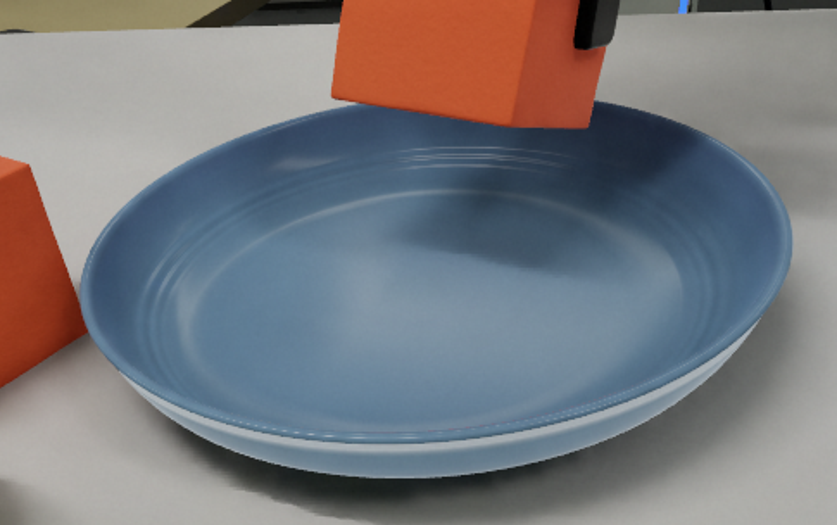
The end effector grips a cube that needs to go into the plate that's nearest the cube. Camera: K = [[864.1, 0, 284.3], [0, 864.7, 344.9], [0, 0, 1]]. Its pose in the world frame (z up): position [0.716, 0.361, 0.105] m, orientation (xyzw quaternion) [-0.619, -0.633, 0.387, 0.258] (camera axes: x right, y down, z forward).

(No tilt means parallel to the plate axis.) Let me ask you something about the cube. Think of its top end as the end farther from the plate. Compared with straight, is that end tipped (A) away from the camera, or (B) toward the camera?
A
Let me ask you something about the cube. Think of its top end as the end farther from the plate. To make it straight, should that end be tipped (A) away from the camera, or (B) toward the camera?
B
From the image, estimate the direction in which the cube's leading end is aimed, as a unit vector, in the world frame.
[0.30, -0.23, -0.92]
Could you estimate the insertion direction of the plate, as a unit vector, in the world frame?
[0.00, 0.00, -1.00]
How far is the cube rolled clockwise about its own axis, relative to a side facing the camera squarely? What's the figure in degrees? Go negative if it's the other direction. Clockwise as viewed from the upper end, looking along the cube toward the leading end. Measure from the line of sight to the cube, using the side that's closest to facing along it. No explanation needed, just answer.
26
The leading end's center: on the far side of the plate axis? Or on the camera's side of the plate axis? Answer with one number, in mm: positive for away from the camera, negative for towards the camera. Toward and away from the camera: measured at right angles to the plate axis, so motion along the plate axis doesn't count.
30.4
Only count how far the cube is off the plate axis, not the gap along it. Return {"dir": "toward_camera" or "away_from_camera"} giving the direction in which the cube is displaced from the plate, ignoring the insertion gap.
{"dir": "away_from_camera"}
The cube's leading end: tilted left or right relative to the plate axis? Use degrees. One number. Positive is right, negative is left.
-13
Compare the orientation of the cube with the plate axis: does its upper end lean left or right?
right
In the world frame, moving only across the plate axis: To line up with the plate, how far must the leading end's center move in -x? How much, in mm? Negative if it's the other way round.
-30.1
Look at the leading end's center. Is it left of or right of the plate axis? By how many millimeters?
right, 17.3 mm
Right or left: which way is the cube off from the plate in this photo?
It's off to the right.
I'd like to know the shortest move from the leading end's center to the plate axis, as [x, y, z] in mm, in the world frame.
[30.1, -17.8, 0.0]
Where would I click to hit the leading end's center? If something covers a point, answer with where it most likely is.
(461, 114)
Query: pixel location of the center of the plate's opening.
(409, 213)
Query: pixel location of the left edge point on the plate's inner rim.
(102, 239)
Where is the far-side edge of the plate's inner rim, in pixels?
(409, 97)
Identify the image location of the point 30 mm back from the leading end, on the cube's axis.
(480, 11)
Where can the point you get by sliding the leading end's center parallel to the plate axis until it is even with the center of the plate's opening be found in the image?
(463, 165)
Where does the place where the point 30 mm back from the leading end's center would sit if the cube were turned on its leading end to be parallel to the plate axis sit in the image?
(458, 15)
